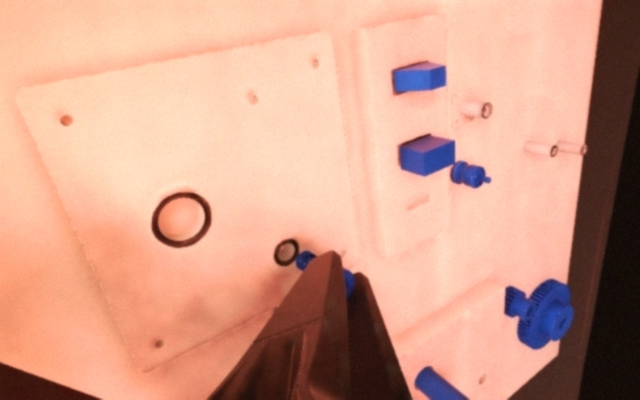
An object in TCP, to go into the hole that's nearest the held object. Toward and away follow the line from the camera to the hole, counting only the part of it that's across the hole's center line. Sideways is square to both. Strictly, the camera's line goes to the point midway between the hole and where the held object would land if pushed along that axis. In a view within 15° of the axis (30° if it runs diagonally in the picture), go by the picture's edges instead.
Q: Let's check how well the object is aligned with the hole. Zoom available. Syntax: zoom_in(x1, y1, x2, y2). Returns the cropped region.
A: zoom_in(230, 200, 330, 300)
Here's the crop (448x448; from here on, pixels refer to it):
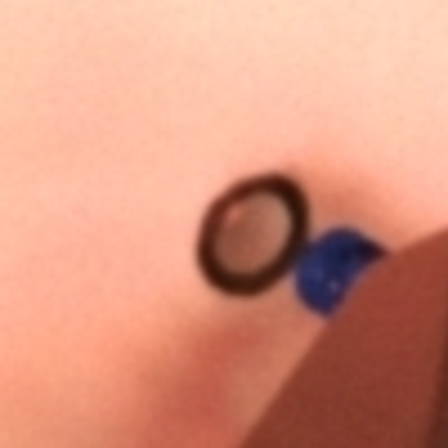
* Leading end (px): (333, 268)
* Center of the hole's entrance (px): (254, 235)
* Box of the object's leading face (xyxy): [292, 225, 373, 311]
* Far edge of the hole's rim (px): (281, 257)
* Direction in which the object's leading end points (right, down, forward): [-0.47, -0.21, 0.86]
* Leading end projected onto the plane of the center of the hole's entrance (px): (237, 192)
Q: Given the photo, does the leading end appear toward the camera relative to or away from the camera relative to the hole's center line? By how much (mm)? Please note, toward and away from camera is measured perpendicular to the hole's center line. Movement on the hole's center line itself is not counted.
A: 5.0 mm toward
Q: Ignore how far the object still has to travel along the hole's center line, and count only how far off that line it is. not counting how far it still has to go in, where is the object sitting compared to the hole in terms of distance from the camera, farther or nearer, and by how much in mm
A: nearer, 5.0 mm
